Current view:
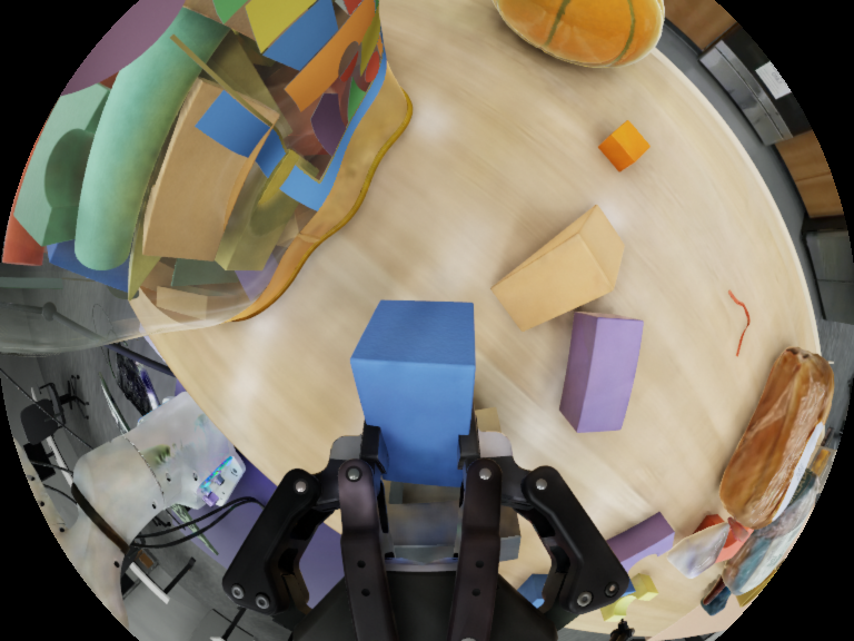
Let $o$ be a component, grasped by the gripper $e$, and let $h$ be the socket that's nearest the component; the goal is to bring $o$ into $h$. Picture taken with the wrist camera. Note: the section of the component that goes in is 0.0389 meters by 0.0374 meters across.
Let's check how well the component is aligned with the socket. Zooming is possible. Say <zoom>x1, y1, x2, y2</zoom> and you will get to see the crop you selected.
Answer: <zoom>270, 270, 550, 550</zoom>
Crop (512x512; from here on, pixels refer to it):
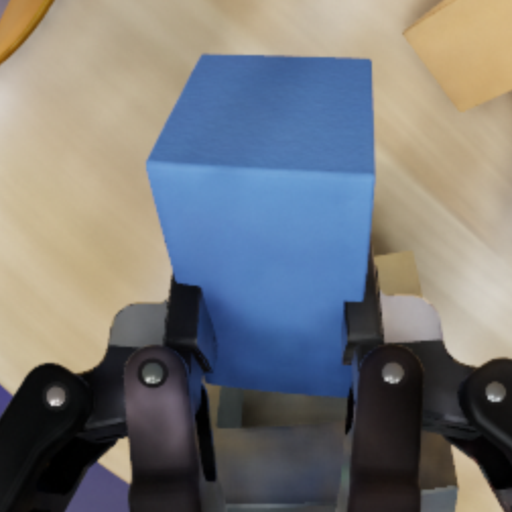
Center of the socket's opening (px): (291, 362)
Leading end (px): (285, 332)
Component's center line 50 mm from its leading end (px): (276, 202)
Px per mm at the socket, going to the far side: 2.6
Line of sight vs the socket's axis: 35 degrees
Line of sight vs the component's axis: 33 degrees
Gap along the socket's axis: 17.5 mm
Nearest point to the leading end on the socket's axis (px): (278, 328)
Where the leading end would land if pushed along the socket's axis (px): (297, 366)

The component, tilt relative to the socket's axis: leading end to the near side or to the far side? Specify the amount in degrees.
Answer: Far side, 6 degrees

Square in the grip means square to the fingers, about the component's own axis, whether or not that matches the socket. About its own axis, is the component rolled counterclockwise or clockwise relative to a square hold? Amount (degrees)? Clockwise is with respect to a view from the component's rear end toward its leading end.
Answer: Clockwise, 7 degrees

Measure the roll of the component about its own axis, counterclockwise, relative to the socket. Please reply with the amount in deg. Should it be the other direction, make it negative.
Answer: -6

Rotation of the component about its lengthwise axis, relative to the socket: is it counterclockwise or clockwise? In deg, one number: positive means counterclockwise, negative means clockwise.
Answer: -6

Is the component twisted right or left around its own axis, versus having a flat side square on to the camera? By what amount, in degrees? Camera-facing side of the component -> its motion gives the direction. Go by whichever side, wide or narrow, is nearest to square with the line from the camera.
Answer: Left, 10 degrees

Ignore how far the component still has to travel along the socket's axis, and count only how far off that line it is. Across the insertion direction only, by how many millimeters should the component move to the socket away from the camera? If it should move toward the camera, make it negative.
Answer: +2.2 mm

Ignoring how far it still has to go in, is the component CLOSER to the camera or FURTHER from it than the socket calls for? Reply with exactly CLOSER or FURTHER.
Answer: CLOSER

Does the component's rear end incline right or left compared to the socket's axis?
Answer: Right

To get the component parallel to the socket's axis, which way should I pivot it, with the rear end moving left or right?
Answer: Left
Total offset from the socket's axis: 2.6 mm
